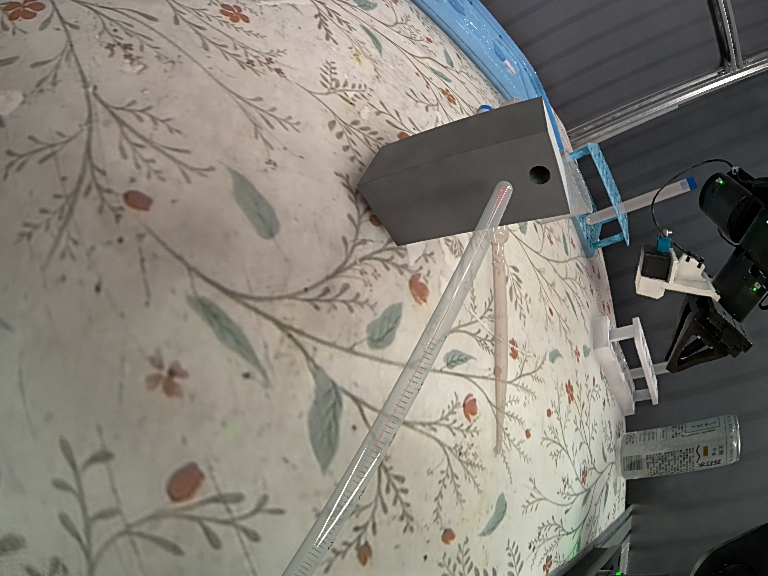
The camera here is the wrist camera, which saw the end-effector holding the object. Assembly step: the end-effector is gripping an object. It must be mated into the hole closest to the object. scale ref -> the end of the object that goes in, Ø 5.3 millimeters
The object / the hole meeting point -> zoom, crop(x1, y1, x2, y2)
crop(470, 120, 600, 250)
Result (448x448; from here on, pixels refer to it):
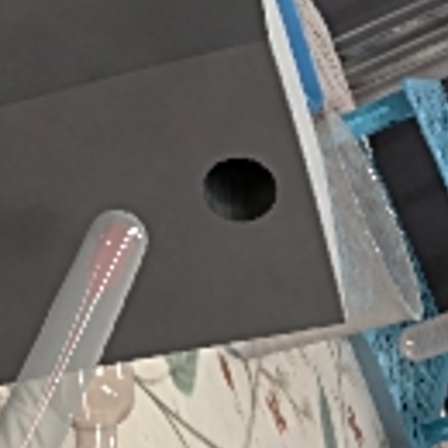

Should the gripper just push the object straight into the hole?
Not yet. Tilt the object's back end 13° right and 6° towards the camera, pivoting on its leading end. Move the object 10 mm right and 2 mm towards the camera. Then guide it straight in.
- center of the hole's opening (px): (239, 190)
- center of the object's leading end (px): (125, 222)
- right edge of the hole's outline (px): (277, 192)
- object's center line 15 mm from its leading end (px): (75, 333)
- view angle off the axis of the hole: 32°
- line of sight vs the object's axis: 42°
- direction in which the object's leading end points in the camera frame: [0.48, -0.78, 0.41]
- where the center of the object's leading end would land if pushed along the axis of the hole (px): (126, 202)
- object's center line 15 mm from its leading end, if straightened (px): (116, 324)
